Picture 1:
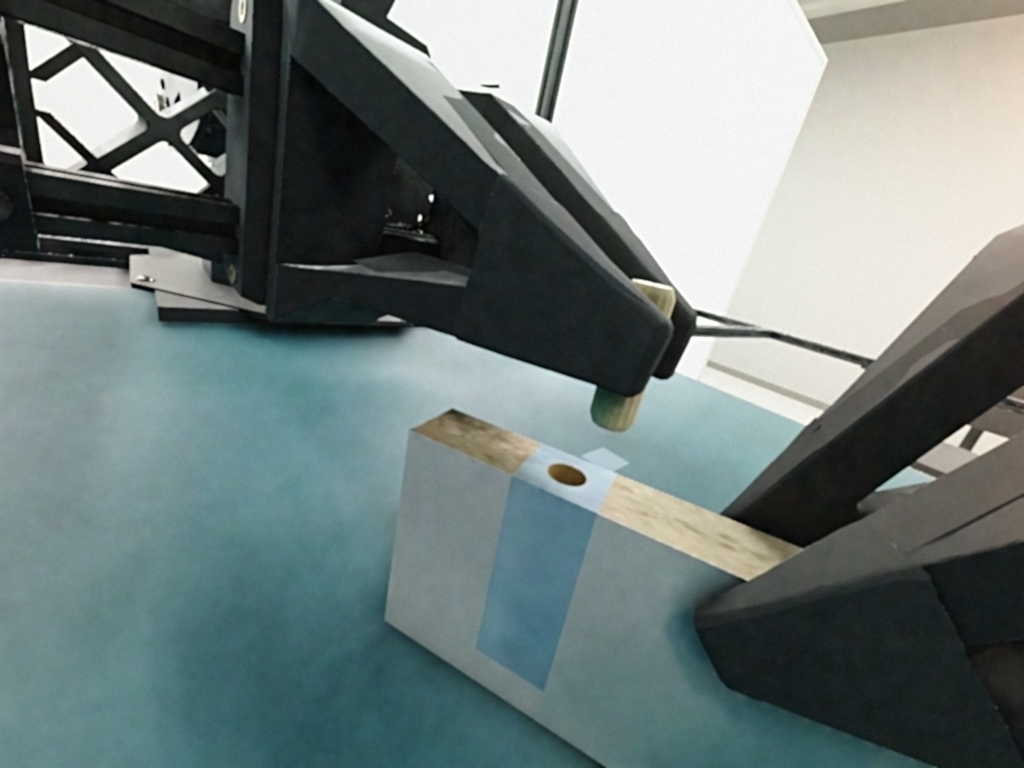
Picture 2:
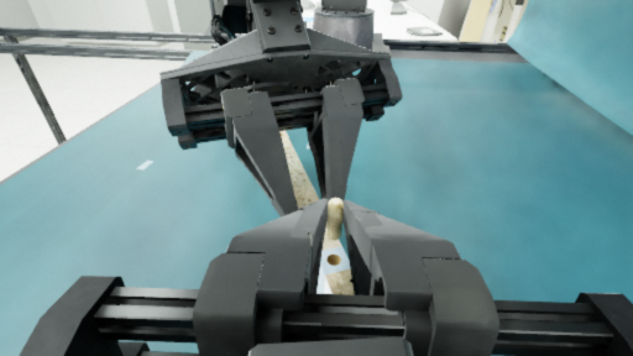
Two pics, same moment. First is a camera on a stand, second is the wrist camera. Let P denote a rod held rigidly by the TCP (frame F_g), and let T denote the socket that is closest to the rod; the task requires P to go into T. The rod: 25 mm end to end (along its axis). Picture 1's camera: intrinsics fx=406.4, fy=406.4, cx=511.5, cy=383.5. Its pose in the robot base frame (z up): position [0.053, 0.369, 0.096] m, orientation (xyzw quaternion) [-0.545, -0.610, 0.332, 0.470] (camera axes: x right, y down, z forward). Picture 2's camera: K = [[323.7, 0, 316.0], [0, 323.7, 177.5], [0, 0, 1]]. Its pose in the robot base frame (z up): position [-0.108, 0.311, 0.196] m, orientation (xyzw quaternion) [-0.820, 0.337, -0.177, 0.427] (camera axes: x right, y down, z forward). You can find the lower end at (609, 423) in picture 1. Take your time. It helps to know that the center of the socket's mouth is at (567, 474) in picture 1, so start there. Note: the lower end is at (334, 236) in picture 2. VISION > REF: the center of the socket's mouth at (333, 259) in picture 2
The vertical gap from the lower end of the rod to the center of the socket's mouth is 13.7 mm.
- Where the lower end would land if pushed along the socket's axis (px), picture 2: (333, 253)
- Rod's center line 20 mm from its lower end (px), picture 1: (643, 313)
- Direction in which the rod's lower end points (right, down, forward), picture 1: [-0.20, 0.92, 0.33]
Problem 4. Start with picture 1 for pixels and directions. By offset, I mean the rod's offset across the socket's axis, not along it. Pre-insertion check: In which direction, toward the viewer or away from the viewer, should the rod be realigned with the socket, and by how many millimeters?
Away from the viewer, 2 mm
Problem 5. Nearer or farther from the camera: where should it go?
farther
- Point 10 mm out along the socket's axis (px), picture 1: (580, 429)
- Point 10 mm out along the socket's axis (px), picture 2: (334, 247)
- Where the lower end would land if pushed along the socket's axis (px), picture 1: (588, 487)
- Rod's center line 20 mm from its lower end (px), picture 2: (335, 208)
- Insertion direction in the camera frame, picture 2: [0.00, 0.82, 0.57]
